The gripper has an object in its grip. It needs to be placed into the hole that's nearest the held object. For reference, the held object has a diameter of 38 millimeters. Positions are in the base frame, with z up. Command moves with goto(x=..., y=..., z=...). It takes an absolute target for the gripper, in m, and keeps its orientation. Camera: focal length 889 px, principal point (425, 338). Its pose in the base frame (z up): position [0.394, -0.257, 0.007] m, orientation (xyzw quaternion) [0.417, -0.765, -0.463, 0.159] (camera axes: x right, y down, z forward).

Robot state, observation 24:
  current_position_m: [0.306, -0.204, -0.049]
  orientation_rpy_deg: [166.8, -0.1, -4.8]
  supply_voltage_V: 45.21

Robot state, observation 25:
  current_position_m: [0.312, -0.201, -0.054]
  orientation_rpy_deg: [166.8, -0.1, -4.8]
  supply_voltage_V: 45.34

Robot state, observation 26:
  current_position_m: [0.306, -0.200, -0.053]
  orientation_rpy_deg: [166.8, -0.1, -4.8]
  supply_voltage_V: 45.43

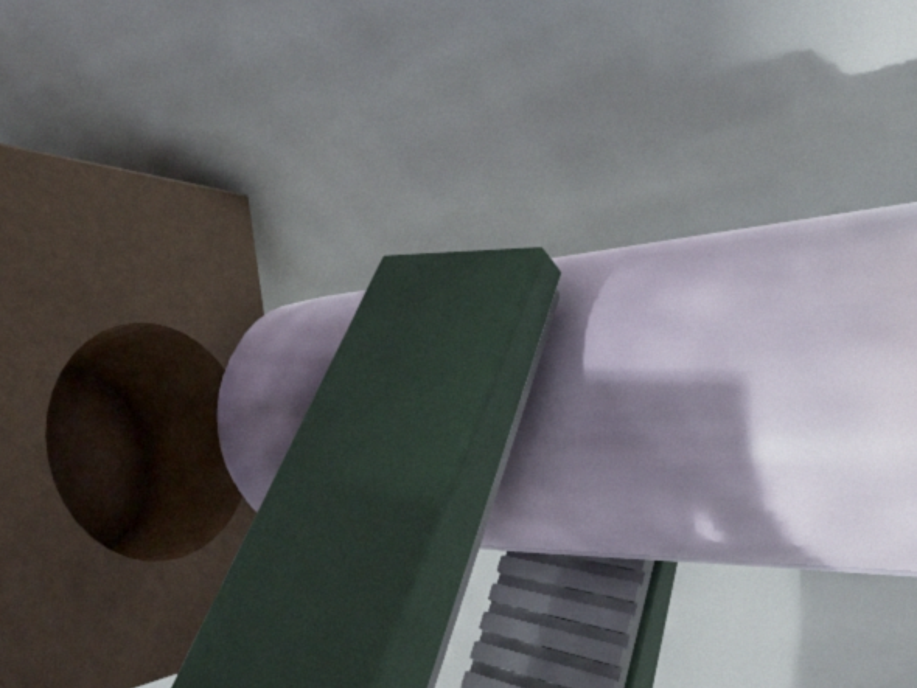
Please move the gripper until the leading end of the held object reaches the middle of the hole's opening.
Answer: goto(x=0.317, y=-0.181, z=-0.047)

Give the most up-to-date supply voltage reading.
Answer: 45.43 V
